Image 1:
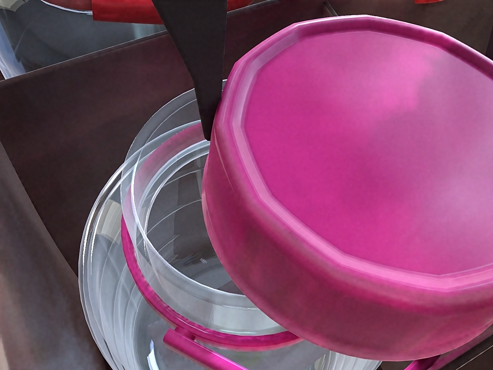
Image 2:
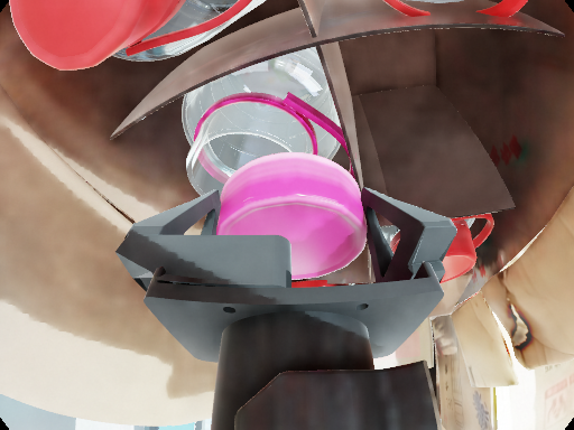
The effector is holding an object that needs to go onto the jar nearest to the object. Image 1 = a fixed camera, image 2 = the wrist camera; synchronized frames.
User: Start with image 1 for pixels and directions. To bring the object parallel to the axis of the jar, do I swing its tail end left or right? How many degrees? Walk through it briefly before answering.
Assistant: Leading end at (361, 199)
30 mm back along its center line: (391, 144)
If it were straight, that would be at (386, 151)
The difference has a component of 4.1 px right
At about 3.47 px/mm, that's 4.1 / 3.47 = 1.2 mm
Its tail end leans asin(1.2 / 30) = 2° that way, so its leading end points left
Answer: 2° left
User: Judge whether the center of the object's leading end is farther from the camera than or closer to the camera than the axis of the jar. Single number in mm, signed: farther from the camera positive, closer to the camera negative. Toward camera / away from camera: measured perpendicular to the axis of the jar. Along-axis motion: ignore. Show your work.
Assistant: Image 1: leading end at (361, 199), jar at (254, 178)
Image 2: leading end at (291, 209), jar at (246, 181)
Let g be the gap along the axis, d the offset away from image 1's camera, and s the offset to the right in image 1
s ≈ 38.8 mm
In image 1 it looks -3.0 mm out along the axis: 0.5 g + 0.85 d - 0.17 s = -3.0
In image 2 it looks 12.8 mm out along the axis: 0.76 g - 0.65 d + 0.07 s = 12.8
Solving: g = 11.2 mm, d = -2.4 mm
Answer: -2.4
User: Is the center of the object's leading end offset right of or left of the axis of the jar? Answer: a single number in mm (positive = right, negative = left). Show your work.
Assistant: Leading end at (361, 199), jar at (254, 178)
Gap along the axis ≈ 11.3 mm
Pushed straight on, it lands at (353, 214)
Its miss has a component of 106.0 px right
Scale that way ≈ 2.73 px/mm
Offset = 106.0 / 2.73 = 38.8 mm
Answer: 38.8
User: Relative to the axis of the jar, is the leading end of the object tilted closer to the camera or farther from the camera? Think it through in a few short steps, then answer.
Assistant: Leading end at (361, 199)
30 mm back along its center line: (391, 144)
If it were straight, that would be at (386, 151)
The difference has a component of 8.9 px farther from the camera
At about 2.74 px/mm, that's 8.9 / 2.74 = 3.2 mm
Its tail end leans asin(3.2 / 30) = 6° that way, so its leading end points closer to the camera
Answer: closer
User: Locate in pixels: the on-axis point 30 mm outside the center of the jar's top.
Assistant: (259, 131)
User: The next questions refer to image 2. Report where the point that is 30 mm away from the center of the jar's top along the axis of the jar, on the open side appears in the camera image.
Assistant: (239, 213)
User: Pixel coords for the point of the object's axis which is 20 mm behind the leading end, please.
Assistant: (291, 230)
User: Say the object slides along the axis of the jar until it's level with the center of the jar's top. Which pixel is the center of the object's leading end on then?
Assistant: (291, 198)
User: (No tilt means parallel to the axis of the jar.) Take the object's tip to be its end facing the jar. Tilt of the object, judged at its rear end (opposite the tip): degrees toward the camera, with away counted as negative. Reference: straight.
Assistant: 5°
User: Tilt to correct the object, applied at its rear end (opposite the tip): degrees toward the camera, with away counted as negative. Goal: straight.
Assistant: -5°
